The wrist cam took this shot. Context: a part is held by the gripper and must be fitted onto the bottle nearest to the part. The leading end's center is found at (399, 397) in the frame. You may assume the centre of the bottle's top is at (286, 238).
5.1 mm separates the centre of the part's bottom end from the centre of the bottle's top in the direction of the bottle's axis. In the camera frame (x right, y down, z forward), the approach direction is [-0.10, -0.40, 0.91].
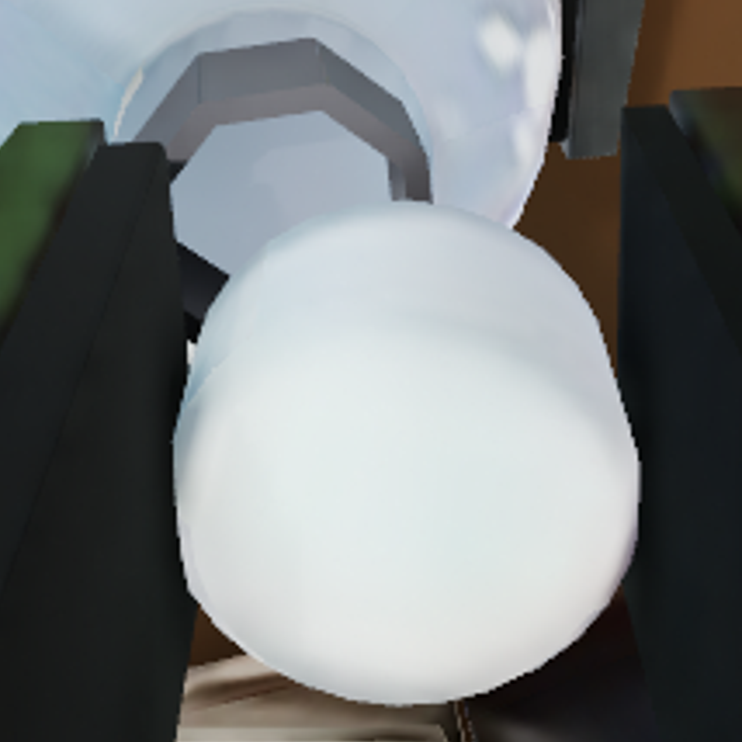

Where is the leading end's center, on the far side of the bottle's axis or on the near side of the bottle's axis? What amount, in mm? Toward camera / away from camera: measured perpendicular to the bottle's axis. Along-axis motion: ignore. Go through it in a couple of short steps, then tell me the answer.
Leading end at (399, 397), bottle at (286, 238)
Gap along the axis ≈ 5.1 mm
Pushed straight on, it lands at (386, 353)
Its miss has a component of 135.8 px to the far side
Scale that way ≈ 16.67 px/mm
Offset = 135.8 / 16.67 = 8.1 mm
Answer: far side, 8.1 mm
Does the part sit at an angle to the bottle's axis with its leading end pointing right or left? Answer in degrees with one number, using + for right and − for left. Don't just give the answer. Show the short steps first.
Leading end at (399, 397)
10 mm back along its center line: (401, 497)
If it were straight, that would be at (429, 498)
The difference has a component of 26.6 px left
At about 21.53 px/mm, that's 26.6 / 21.53 = 1.2 mm
Its back end leans asin(1.2 / 10) = 7° that way, so its leading end points right
Answer: 7
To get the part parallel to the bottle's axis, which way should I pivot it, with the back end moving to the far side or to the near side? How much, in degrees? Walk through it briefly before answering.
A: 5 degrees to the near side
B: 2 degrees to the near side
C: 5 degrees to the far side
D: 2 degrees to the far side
Leading end at (399, 397)
10 mm back along its center line: (401, 497)
If it were straight, that would be at (429, 498)
The difference has a component of 7.4 px to the near side
At about 18.26 px/mm, that's 7.4 / 18.26 = 0.4 mm
Its back end leans asin(0.4 / 10) = 2° that way, so its leading end points to the far side
Answer: D
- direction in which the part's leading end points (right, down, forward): [0.03, -0.39, 0.92]
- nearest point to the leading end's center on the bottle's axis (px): (293, 276)
